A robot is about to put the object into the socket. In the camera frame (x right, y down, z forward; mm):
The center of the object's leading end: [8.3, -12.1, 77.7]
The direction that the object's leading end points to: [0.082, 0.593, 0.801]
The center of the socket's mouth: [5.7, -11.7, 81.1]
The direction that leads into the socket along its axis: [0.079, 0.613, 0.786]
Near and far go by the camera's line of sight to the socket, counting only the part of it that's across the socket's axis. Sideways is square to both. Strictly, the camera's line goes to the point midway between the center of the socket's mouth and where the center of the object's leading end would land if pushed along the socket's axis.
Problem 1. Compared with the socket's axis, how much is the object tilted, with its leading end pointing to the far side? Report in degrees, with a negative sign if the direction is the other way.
1
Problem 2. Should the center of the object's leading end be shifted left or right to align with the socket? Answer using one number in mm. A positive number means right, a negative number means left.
-2.9
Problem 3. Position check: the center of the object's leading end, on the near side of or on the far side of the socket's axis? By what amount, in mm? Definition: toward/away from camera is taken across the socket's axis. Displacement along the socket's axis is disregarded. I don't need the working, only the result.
near side, 1.7 mm
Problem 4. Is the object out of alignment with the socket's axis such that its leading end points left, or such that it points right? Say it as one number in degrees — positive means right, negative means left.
0
